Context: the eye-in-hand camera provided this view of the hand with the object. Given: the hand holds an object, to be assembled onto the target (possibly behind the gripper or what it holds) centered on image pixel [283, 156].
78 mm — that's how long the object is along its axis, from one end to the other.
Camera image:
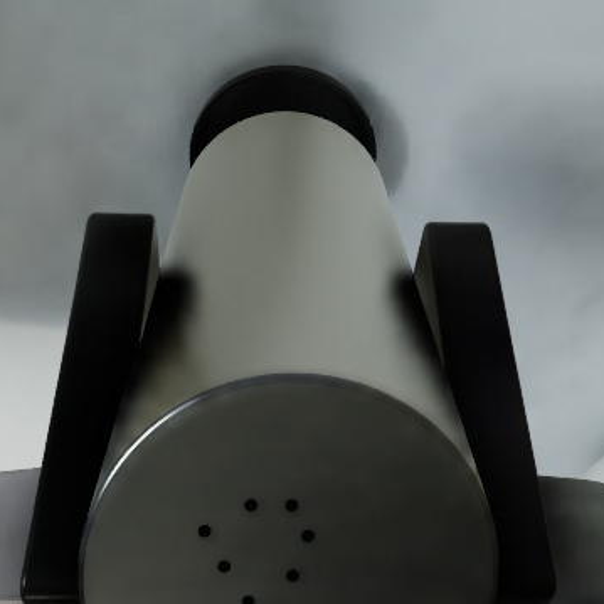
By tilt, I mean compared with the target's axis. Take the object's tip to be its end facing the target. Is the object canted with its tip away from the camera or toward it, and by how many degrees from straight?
Tip away from the camera, 12°

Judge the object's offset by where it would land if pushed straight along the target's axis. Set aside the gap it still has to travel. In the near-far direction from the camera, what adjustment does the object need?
Move it farther from the camera.
